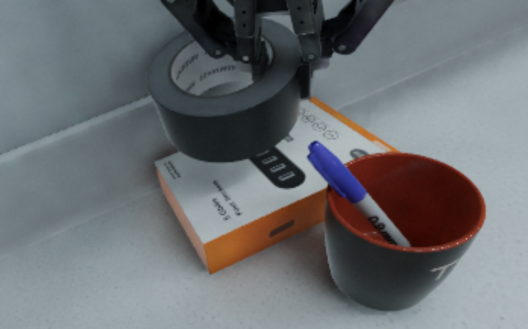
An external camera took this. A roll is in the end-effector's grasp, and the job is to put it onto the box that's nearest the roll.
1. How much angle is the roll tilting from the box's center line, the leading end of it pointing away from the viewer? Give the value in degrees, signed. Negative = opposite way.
11
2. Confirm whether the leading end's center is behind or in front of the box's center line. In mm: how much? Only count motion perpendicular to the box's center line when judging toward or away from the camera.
Can't tell exactly from this view: probably between 1.0 mm behind and 11.0 mm behind. I'd look again from closer, or from another side.
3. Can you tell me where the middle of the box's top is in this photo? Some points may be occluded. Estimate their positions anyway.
(267, 157)
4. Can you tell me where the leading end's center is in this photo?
(229, 110)
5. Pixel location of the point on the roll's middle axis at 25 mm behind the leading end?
(225, 87)
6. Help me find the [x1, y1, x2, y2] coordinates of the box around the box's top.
[153, 96, 403, 244]
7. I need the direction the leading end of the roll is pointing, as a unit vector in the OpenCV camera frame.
[0.23, 0.54, 0.81]
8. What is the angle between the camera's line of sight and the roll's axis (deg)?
48
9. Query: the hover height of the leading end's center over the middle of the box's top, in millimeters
53.7
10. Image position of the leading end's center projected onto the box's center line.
(264, 108)
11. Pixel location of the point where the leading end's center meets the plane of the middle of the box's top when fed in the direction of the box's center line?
(235, 159)
